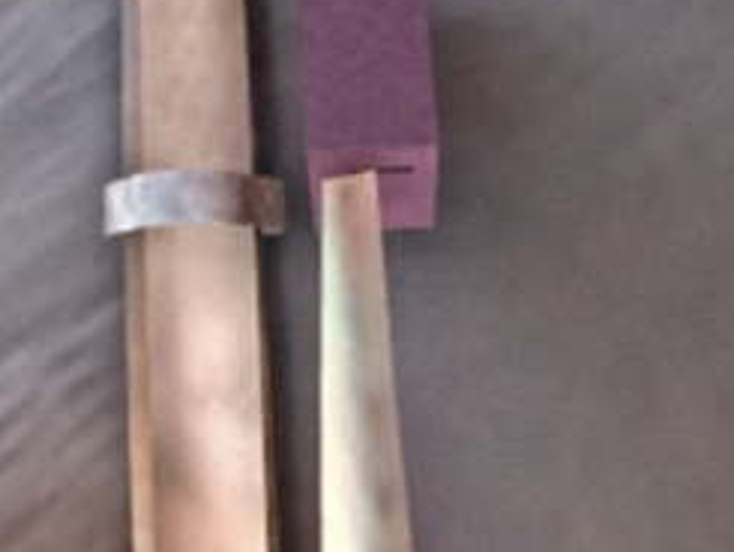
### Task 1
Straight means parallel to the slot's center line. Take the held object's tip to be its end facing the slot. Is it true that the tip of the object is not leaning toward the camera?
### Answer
Yes
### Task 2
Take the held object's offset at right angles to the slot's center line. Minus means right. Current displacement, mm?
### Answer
7.3 mm
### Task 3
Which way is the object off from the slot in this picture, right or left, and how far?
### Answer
Left, 7.3 mm
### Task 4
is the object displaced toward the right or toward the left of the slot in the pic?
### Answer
toward the left
